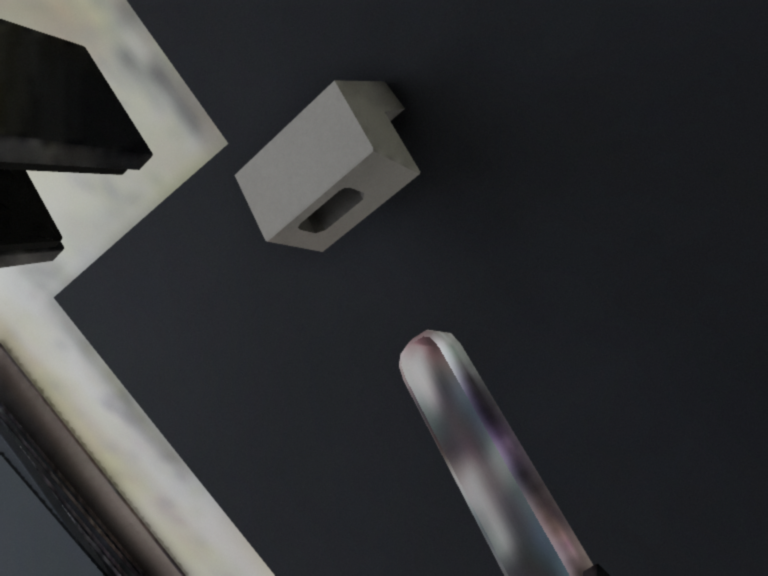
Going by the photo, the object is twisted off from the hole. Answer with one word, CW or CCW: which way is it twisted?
CCW

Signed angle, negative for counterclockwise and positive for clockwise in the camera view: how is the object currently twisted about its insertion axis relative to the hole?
-8°

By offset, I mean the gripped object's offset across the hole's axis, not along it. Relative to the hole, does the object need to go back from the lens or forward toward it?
Forward toward the lens, 2.4 mm.

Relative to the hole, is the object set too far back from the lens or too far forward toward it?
Too far back from the lens, 2.4 mm.

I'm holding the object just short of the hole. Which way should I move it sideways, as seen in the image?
Left.

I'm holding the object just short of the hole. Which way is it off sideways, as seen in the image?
Right.

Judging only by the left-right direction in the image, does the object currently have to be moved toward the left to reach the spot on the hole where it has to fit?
Yes

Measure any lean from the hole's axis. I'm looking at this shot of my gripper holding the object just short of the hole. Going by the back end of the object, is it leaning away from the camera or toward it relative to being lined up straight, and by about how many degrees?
Toward the camera, 13°

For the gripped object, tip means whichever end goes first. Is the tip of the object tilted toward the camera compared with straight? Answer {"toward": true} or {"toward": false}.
{"toward": false}
